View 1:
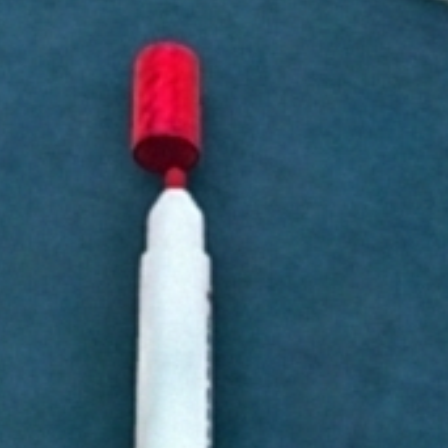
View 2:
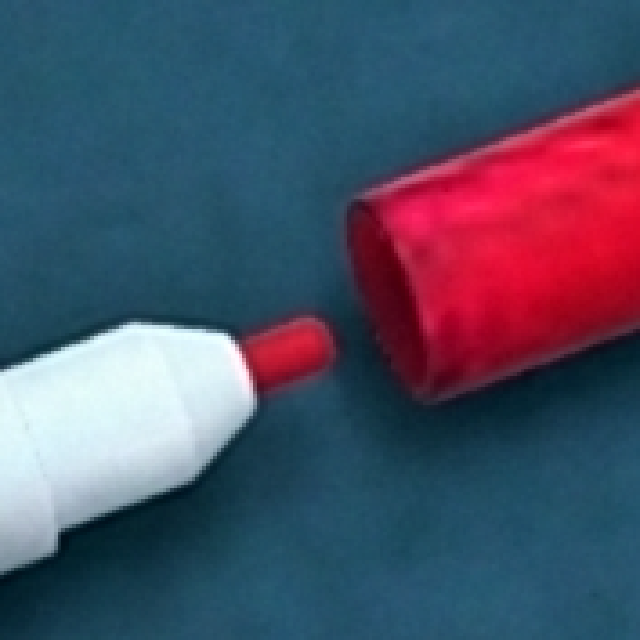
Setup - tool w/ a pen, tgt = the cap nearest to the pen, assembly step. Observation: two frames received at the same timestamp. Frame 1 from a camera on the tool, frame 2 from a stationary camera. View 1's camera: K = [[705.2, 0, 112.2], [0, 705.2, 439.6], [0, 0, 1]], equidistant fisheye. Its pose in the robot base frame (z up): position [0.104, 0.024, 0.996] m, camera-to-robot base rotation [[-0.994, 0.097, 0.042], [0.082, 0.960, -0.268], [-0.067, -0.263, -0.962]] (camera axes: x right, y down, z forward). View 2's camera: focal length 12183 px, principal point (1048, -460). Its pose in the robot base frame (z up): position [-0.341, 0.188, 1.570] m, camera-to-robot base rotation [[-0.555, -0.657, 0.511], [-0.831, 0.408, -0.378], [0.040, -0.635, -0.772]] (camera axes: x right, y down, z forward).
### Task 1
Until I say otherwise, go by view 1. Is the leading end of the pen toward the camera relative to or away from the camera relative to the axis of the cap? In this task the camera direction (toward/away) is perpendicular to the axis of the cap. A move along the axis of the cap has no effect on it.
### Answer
toward

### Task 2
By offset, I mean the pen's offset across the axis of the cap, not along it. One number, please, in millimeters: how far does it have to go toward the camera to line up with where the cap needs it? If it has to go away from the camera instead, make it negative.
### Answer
-1.6 mm
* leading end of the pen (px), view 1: (175, 170)
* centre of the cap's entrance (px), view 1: (166, 155)
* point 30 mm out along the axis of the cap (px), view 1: (164, 267)
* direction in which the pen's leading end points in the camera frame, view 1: [0.04, -0.96, 0.27]
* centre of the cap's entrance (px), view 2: (388, 302)
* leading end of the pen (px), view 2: (329, 339)
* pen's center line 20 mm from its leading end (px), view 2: (69, 436)
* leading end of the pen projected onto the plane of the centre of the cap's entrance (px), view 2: (401, 312)
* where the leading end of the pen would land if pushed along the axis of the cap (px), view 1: (175, 152)
